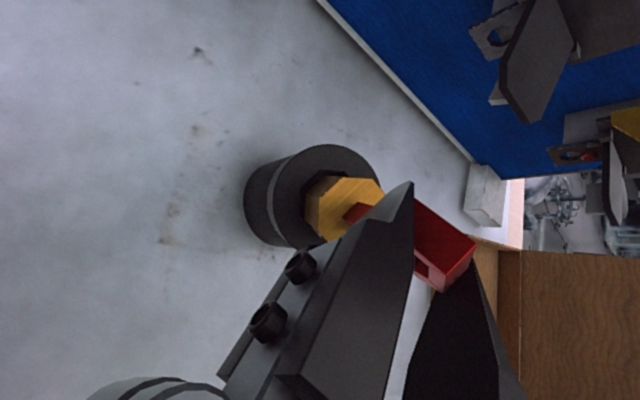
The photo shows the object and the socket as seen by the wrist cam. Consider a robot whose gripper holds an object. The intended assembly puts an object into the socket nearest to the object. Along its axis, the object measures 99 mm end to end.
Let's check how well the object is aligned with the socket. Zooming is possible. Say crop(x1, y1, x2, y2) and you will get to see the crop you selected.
crop(220, 50, 570, 400)
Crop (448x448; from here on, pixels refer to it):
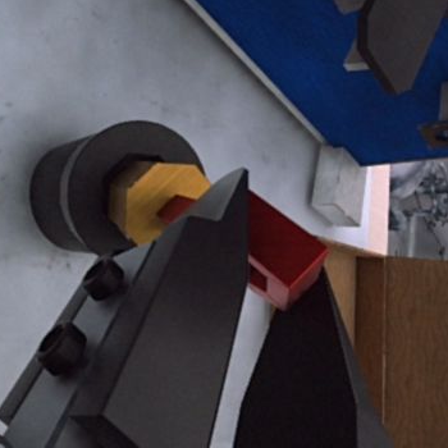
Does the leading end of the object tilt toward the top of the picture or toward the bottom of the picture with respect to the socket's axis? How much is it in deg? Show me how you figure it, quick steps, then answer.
Leading end at [147, 201]
50 mm back along its center line: [195, 221]
If it were straight, that would be at [205, 211]
The difference has a component of 10.7 px toward the bottom of the picture
At about 3.44 px/mm, that's 10.7 / 3.44 = 3.1 mm
Its back end leans asin(3.1 / 50) = 4° that way, so its leading end points toward the top of the picture
Answer: 4° up
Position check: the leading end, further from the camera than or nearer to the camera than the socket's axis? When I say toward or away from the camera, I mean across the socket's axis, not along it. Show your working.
Leading end at [147, 201], socket at [141, 194]
Gap along the axis ≈ 1.8 mm
Pushed straight in, it lands at [146, 201]
Its miss has a component of 5.7 px further from the camera
Scale that way ≈ 2.25 px/mm
Offset = 5.7 / 2.25 = 2.5 mm
Answer: Further
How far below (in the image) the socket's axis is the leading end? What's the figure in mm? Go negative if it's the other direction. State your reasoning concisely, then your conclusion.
Leading end at [147, 201], socket at [141, 194]
Gap along the axis ≈ 1.8 mm
Pushed straight in, it lands at [146, 201]
Its miss has a component of 6.1 px toward the bottom of the picture
Scale that way ≈ 2.39 px/mm
Offset = 6.1 / 2.39 = 2.6 mm
Answer: +2.6
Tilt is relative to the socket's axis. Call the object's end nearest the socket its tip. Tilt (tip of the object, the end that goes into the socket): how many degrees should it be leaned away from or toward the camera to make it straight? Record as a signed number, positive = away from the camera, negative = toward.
-3°
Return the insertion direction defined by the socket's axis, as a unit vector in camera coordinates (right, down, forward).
[-0.29, -0.03, 0.96]
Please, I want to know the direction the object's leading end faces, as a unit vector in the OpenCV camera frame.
[-0.22, -0.09, 0.97]
